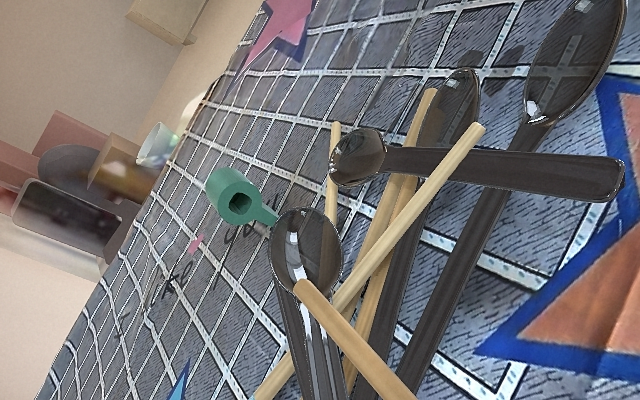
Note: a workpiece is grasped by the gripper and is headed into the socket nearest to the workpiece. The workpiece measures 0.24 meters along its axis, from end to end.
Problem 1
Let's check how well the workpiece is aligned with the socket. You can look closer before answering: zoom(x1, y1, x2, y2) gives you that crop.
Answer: zoom(140, 170, 350, 380)
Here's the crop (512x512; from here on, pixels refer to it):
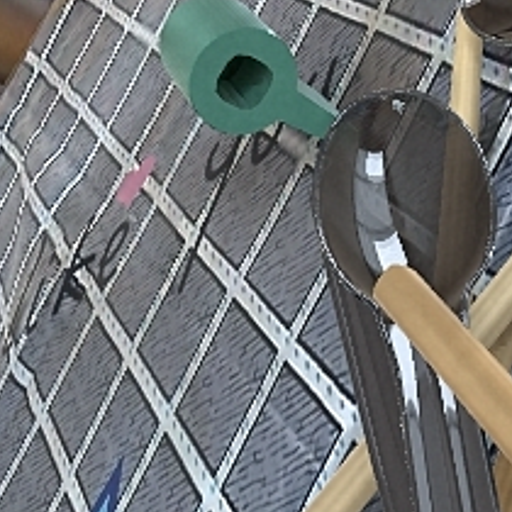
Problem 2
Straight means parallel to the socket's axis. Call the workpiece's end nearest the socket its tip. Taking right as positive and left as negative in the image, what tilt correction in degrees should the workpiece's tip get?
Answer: 3°
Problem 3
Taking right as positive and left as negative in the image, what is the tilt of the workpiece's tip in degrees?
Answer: -3°
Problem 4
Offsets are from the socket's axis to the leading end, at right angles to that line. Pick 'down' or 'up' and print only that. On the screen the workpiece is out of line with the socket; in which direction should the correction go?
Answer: down
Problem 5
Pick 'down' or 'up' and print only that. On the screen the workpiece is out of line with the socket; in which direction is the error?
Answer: up
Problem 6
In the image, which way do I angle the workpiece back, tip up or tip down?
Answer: Tip down
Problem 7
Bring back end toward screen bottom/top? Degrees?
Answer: Toward screen top, 4°
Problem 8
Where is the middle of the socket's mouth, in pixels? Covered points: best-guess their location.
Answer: (244, 82)
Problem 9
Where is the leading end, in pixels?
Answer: (393, 283)
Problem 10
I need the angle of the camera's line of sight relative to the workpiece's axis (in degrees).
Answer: 37°
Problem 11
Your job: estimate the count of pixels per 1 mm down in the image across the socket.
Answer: 3.9
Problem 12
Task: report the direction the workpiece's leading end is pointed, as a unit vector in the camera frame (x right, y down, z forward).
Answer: [-0.43, -0.33, 0.84]
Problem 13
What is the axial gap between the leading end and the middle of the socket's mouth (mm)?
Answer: 120.6 mm
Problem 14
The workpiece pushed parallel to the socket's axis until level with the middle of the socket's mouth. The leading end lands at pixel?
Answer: (221, 77)
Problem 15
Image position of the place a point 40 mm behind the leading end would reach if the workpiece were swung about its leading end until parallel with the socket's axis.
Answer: (492, 402)
